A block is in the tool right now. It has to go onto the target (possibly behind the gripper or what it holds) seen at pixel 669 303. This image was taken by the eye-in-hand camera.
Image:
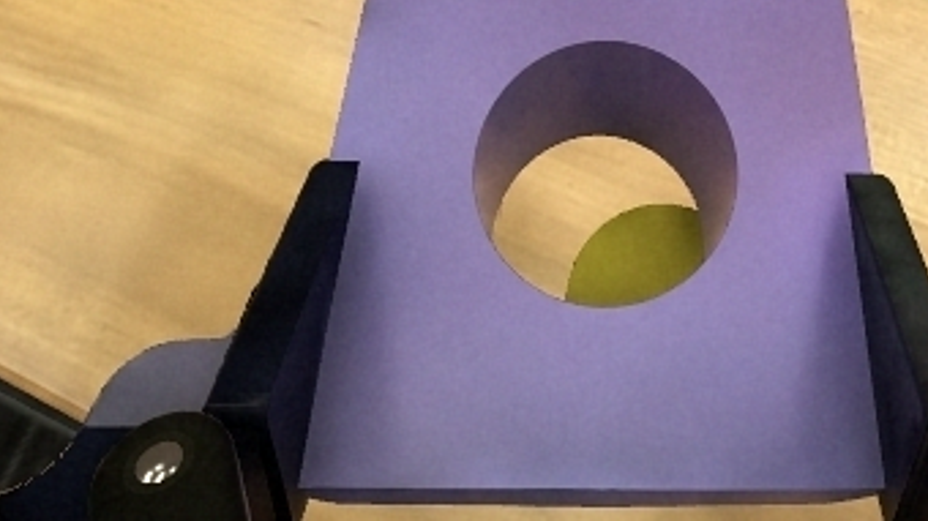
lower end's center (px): [597, 240]
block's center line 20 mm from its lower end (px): [602, 204]
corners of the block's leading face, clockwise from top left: [411, 32], [793, 48], [838, 509], [329, 504]
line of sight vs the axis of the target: 17 degrees
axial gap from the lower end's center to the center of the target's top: 16.4 mm
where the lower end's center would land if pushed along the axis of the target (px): [594, 270]
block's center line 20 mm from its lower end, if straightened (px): [603, 196]

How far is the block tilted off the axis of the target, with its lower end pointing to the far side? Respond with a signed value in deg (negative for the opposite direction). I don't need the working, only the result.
3

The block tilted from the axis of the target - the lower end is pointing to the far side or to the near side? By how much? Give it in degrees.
3 degrees to the far side

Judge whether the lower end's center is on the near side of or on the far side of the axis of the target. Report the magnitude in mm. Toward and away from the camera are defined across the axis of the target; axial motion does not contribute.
2.2 mm to the far side

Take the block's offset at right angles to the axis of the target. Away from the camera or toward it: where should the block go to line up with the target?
Toward it
